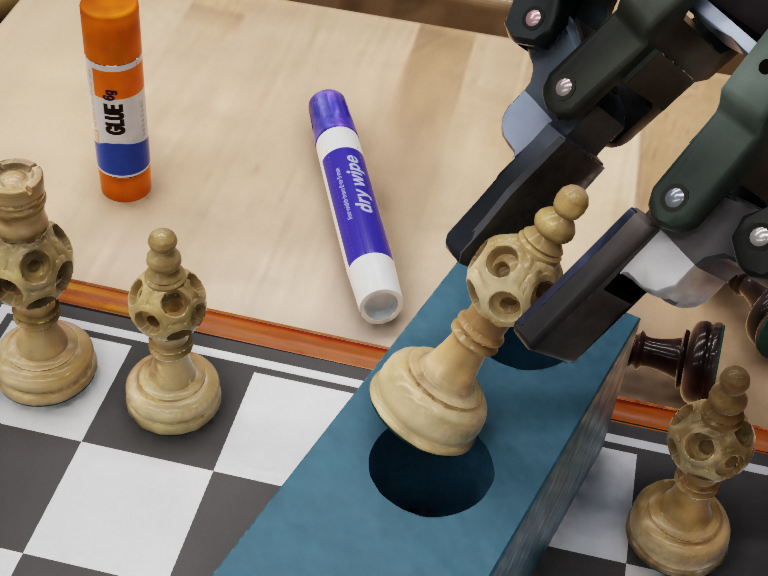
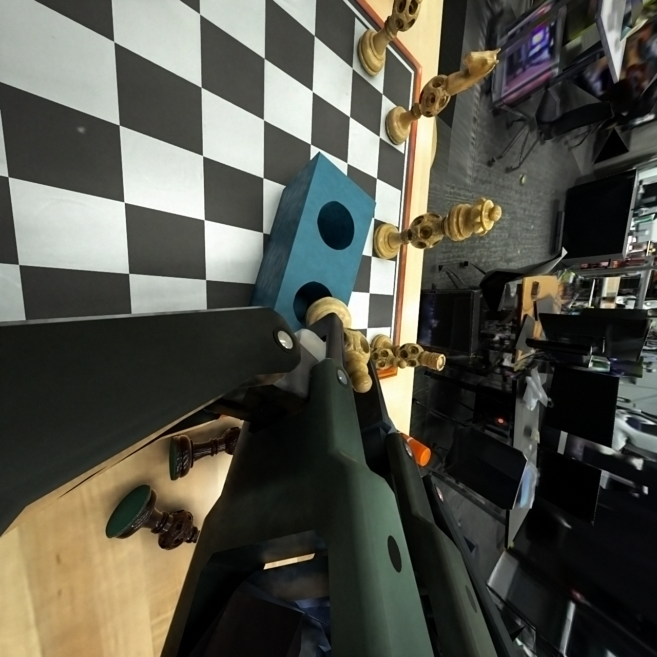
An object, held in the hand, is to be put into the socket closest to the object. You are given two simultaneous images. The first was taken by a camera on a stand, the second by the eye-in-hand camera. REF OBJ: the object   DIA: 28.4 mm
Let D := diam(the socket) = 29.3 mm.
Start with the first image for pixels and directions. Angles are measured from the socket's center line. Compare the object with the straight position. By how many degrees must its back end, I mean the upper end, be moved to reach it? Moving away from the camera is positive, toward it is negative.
-14°

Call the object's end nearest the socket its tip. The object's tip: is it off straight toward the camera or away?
Toward, by 14°.

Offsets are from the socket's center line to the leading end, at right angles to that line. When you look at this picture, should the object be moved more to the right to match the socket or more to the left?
right

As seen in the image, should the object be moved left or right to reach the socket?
Right

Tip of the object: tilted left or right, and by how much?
Left by 23°

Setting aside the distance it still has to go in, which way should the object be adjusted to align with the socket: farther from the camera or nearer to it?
Nearer

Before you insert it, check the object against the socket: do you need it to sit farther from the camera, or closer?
Closer
